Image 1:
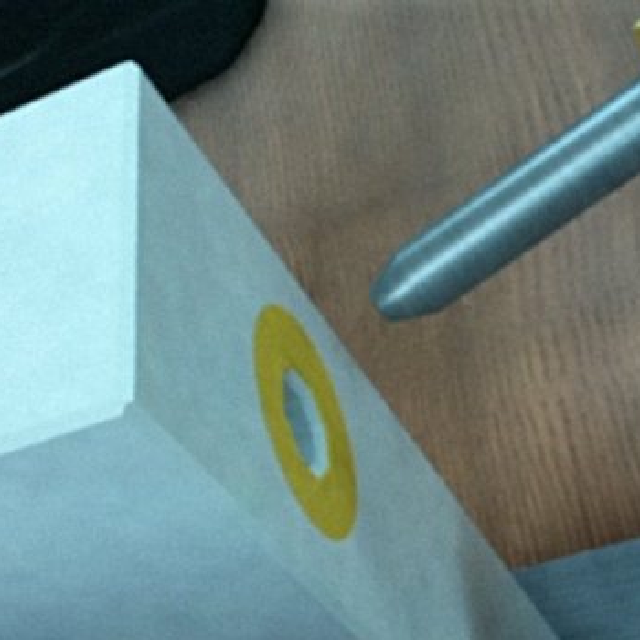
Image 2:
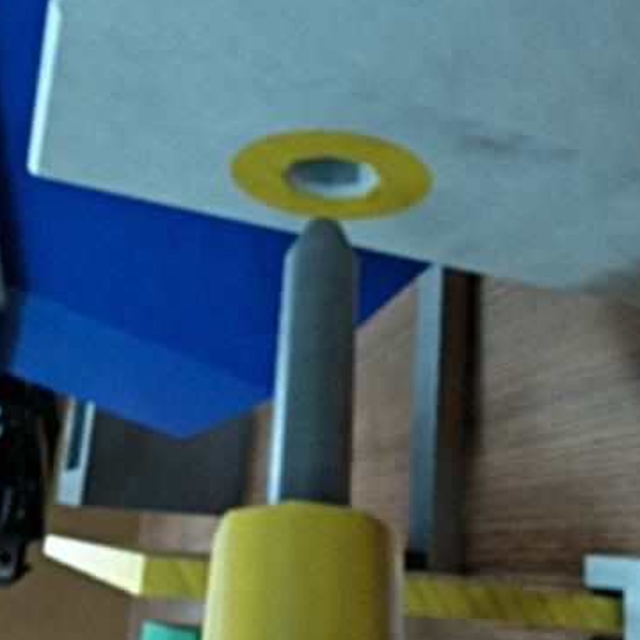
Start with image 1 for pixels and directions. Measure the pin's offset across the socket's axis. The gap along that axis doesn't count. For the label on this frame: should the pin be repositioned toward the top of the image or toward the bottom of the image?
Bottom
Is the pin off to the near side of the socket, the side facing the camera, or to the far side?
far
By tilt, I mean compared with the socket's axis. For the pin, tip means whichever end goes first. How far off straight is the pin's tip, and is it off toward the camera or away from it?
6°, toward the camera
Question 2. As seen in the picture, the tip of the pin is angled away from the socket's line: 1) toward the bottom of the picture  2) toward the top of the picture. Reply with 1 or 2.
1
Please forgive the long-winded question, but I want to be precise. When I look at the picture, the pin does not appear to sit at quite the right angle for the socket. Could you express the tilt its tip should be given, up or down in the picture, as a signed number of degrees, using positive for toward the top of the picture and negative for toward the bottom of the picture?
+16°
